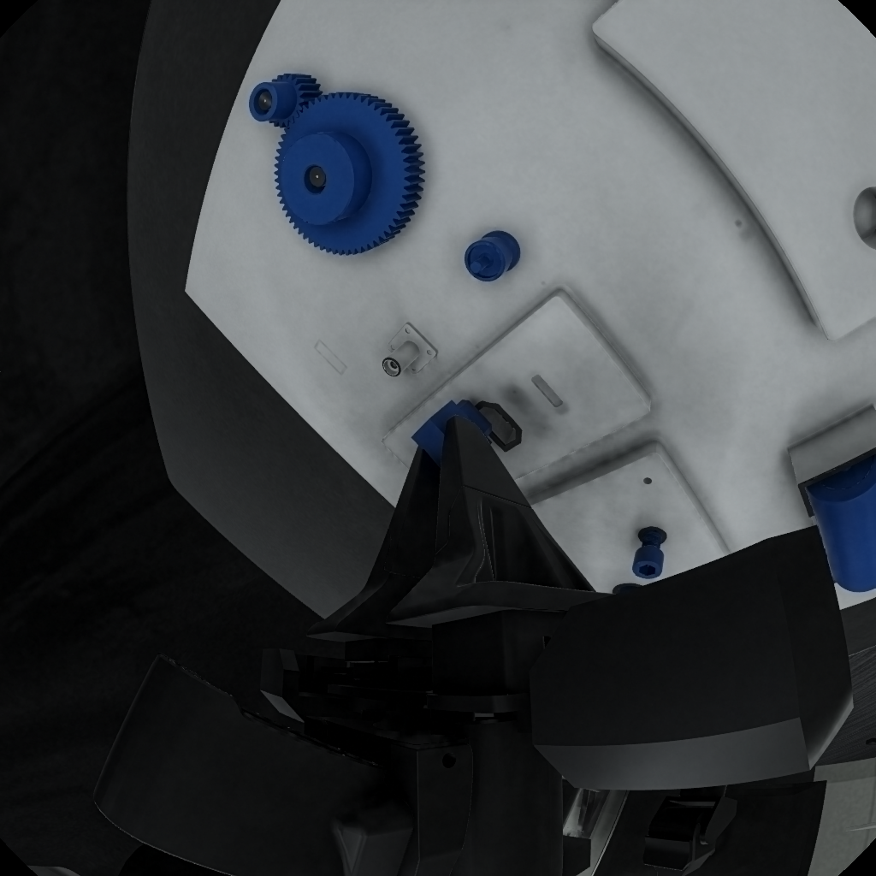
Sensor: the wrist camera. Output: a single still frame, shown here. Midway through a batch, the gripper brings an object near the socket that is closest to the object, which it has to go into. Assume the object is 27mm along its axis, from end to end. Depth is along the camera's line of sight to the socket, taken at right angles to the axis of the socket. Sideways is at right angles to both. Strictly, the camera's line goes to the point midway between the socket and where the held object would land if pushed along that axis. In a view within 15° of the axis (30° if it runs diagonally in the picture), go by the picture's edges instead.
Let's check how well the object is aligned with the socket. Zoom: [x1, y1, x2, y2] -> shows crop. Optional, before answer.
[380, 350, 540, 510]
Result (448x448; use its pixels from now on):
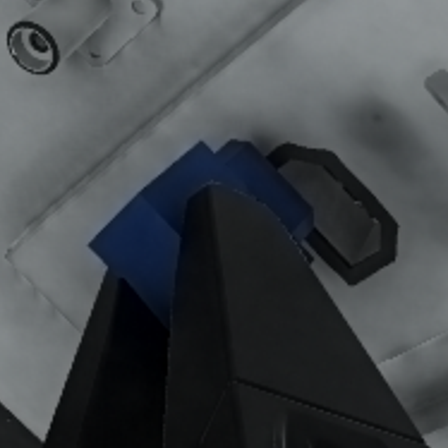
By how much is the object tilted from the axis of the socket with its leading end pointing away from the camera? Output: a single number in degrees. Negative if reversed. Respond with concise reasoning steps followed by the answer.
Leading end at (264,190)
20 mm back along its center line: (197,257)
If it were straight, that would be at (202,280)
The difference has a component of 14.5 px toward the camera
At about 5.37 px/mm, that's 14.5 / 5.37 = 2.7 mm
Its tail end leans asin(2.7 / 20) = 8° that way, so its leading end points away from the camera
So: 8
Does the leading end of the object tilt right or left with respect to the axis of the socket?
Right
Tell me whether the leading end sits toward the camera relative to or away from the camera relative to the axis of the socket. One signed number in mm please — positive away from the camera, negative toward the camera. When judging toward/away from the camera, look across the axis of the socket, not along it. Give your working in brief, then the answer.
Leading end at (264,190), socket at (330,210)
Gap along the axis ≈ 4.6 mm
Pushed straight in, it lands at (277,172)
Its miss has a component of 3.0 px toward the camera
Scale that way ≈ 5.29 px/mm
Offset = 3.0 / 5.29 = 0.6 mm
So: -0.6
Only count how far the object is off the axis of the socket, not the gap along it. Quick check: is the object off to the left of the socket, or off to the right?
It's off to the left.
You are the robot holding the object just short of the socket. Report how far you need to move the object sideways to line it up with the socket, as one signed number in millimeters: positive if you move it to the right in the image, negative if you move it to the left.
+9.1 mm
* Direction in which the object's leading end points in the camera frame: [0.48, -0.45, 0.75]
